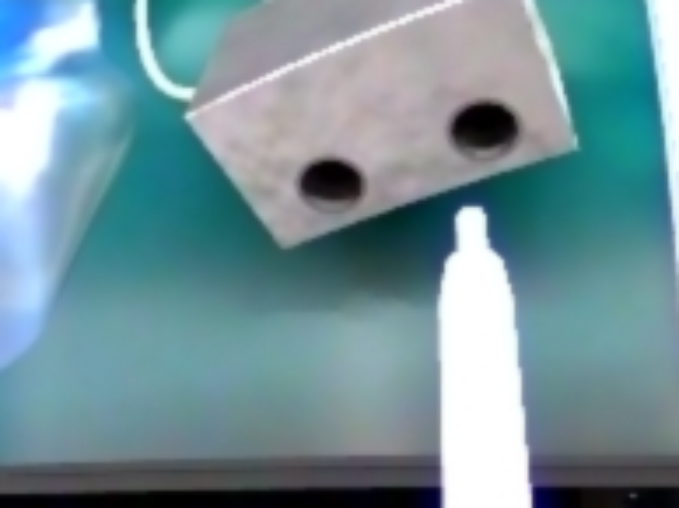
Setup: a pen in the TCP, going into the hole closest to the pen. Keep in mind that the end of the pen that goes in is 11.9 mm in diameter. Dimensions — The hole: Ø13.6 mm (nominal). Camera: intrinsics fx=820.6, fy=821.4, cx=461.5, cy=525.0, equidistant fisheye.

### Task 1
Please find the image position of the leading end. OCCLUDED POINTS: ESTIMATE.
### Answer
[470, 217]
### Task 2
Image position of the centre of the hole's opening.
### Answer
[484, 130]
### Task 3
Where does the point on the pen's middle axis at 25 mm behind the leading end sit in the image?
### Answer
[476, 315]
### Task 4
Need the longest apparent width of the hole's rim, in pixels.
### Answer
66 px
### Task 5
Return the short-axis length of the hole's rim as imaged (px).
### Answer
54 px
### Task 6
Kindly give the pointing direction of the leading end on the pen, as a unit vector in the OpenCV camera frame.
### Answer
[-0.03, -0.88, 0.48]
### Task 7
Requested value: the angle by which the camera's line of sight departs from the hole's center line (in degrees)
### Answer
32 degrees
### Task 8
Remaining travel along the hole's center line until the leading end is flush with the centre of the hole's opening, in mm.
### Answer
29 mm
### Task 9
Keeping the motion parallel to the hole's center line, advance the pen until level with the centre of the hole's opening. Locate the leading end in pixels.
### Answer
[465, 134]
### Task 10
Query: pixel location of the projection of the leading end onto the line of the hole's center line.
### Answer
[493, 213]
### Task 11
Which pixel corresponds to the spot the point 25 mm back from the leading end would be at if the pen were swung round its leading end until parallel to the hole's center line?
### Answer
[476, 311]
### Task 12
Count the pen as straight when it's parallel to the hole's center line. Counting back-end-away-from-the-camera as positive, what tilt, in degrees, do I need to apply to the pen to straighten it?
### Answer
-2 degrees
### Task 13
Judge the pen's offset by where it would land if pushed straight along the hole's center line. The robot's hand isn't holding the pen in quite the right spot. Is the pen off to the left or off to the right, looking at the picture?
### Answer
It's off to the left.
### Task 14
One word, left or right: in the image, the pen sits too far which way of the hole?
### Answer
left
